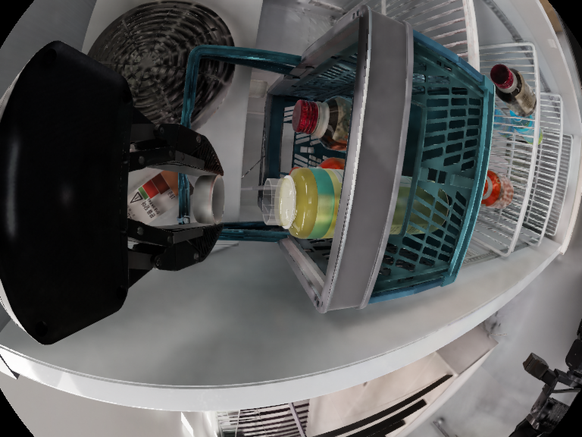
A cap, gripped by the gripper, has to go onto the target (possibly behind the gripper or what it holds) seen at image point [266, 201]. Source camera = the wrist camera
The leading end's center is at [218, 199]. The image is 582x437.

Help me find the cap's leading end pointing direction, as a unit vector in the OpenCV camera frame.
[1.00, 0.04, 0.04]

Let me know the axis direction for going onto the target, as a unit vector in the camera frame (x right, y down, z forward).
[0.95, 0.01, 0.30]

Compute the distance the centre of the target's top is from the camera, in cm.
16.8 cm

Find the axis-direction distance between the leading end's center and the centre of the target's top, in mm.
34.4

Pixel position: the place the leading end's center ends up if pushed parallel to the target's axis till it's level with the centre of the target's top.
[261, 200]

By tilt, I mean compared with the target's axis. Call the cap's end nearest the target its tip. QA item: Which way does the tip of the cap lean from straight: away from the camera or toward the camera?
The tip leans 16° toward the camera.

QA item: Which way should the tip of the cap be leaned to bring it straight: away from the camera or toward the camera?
The tip should be leaned 16° away from the camera.

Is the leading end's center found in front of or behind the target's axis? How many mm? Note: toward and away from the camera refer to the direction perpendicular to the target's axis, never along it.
Hard to tell from this view: somewhere between 18.0 mm behind and 33.0 mm behind. I'd look again from closer, or from another side.
